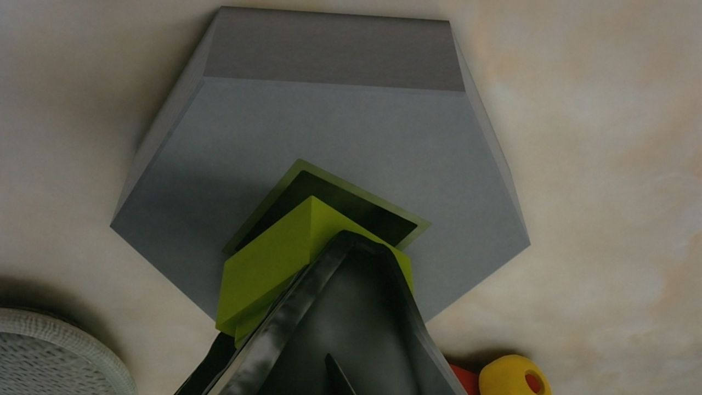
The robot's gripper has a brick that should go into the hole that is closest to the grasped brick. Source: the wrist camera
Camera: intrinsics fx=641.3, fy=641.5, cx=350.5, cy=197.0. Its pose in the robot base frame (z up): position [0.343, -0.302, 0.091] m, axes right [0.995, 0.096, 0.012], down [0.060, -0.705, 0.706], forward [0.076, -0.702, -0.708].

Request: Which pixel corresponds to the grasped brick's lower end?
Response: (317, 259)
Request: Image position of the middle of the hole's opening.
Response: (324, 237)
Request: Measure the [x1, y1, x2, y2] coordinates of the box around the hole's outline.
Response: [233, 169, 418, 293]
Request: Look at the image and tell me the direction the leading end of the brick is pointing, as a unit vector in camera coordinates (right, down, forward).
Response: [-0.02, -0.72, 0.70]
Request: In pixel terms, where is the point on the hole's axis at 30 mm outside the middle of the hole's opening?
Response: (322, 345)
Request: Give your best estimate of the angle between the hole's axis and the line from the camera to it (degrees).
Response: 49°
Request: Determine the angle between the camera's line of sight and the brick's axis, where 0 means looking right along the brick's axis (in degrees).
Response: 51°
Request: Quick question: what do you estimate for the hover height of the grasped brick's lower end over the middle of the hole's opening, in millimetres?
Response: 4.5 mm
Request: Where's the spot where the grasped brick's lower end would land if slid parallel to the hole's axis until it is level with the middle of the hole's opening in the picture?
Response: (317, 245)
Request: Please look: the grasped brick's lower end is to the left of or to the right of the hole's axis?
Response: left
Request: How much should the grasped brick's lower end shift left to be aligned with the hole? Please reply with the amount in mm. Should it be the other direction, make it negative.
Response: -1.6
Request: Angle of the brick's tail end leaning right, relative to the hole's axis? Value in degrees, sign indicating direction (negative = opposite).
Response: 0
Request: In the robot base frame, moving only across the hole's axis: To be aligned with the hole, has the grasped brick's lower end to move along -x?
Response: no
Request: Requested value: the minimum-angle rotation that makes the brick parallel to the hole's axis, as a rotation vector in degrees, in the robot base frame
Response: [-1, 0, 0]
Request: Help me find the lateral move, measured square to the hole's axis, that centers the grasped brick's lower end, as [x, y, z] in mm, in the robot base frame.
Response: [1.5, 2.9, 0.0]
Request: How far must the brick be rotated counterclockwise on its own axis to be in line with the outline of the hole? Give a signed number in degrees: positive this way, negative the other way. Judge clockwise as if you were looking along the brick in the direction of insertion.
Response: 10
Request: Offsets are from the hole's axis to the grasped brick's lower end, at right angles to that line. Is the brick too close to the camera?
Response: No.
